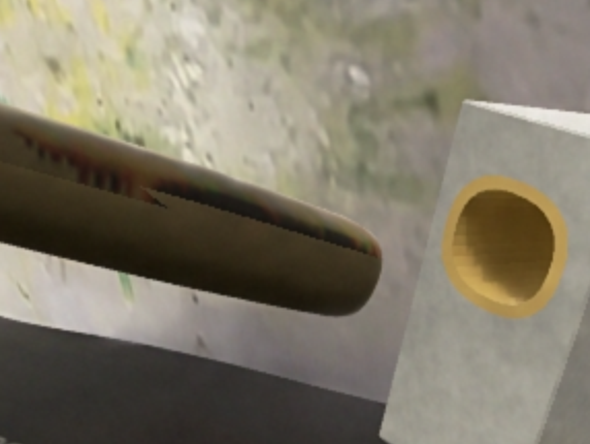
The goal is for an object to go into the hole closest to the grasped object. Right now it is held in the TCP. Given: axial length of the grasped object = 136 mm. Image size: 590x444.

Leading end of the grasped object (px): (354, 271)
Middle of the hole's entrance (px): (500, 246)
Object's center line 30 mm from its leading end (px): (129, 208)
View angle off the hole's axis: 37 degrees
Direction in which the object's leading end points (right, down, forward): [0.73, 0.11, 0.68]
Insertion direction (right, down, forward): [0.78, -0.13, 0.62]
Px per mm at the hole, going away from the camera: 6.0
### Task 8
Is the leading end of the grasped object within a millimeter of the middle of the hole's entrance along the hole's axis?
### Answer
No
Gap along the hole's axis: 27 mm
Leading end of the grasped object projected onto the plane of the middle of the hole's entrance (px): (497, 260)
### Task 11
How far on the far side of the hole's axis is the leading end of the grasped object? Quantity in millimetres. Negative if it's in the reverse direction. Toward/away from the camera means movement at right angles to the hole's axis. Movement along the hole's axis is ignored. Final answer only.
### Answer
1
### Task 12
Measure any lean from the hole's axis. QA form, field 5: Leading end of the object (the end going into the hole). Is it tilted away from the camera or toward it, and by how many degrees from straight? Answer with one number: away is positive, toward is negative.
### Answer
4°
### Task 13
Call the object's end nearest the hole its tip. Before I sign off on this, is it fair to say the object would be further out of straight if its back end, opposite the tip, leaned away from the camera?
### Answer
No
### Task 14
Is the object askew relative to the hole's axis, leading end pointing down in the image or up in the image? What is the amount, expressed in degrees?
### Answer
Down, 14 degrees
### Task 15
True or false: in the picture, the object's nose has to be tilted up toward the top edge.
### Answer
True
